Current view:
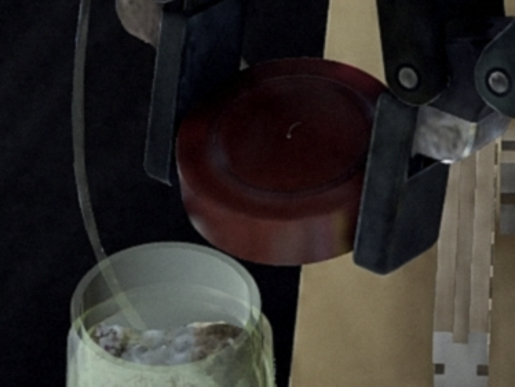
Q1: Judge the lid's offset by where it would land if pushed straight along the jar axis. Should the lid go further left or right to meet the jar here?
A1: left

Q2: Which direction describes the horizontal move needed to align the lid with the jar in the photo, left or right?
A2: Left

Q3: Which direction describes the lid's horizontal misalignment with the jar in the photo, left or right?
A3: Right

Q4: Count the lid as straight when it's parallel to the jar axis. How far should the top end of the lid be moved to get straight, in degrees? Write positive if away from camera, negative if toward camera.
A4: +4.2°

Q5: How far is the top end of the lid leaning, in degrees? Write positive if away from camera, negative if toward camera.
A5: -4.2°

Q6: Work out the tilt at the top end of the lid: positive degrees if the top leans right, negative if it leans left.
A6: -3.2°

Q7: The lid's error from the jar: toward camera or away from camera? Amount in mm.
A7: Toward camera, 2.6 mm.
